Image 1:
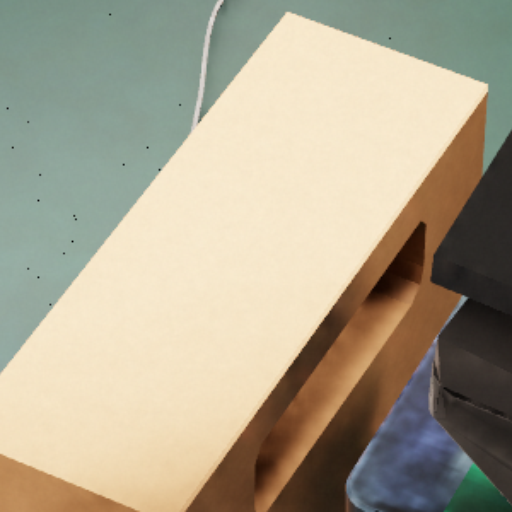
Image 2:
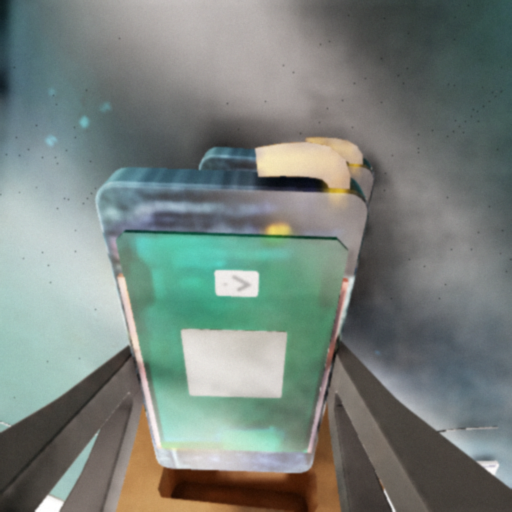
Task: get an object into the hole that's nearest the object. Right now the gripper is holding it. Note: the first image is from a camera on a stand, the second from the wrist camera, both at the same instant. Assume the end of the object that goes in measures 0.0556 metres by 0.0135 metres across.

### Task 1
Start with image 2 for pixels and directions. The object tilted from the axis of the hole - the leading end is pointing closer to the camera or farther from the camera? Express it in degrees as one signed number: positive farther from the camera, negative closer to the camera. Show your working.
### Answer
Leading end at (235, 456)
50 mm back along its center line: (235, 369)
If it were straight, that would be at (237, 370)
The difference has a component of 0.7 px farther from the camera
At about 2.75 px/mm, that's 0.7 / 2.75 = 0.3 mm
Its tail end leans asin(0.3 / 50) = 0° that way
=> 0
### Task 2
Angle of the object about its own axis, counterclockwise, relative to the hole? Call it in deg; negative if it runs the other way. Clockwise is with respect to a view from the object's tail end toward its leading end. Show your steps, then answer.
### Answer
Across its leading end, its midline runs from (166, 453) to (304, 458)
Matched to the hole, that would run from (167, 449) to (304, 462)
So it's rolled about 3° counterclockwise
=> 3
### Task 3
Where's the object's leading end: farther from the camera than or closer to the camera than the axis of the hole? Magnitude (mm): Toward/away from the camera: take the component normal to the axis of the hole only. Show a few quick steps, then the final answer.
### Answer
Image 2: leading end at (235, 456), hole at (239, 479)
Image 1: leading end at (410, 396), hole at (342, 367)
Let g be the gap along the axis, d the offset away from image 2's camera, and s the offset to the right in image 2
s ≈ -1.7 mm
In image 2 it looks 7.3 mm out along the axis: 0.41 g + 0.91 d + 0.01 s = 7.3
In image 1 it looks 12.0 mm out along the axis: 0.96 g + 0.24 d - 0.17 s = 12.0
Solving: g = 11.5 mm, d = 2.9 mm
=> 2.9 mm farther
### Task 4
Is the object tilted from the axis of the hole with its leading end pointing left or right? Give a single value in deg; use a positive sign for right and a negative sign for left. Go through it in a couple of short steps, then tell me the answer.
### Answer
Leading end at (235, 456)
50 mm back along its center line: (235, 369)
If it were straight, that would be at (237, 370)
The difference has a component of 1.9 px left
At about 3.34 px/mm, that's 1.9 / 3.34 = 0.6 mm
Its tail end leans asin(0.6 / 50) = 1° that way, so its leading end points right
=> 1
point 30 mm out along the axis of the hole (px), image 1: (508, 433)
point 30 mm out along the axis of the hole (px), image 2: (240, 437)
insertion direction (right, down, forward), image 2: [-0.04, 0.82, 0.57]
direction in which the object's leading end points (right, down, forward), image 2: [-0.03, 0.83, 0.56]
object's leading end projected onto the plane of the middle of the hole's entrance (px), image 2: (235, 471)
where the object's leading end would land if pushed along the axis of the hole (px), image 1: (347, 371)
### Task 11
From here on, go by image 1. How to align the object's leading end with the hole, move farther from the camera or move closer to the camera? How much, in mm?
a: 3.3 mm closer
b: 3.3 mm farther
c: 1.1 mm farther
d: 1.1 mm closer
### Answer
a
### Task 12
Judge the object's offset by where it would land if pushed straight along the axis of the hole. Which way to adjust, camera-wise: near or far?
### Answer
Near.
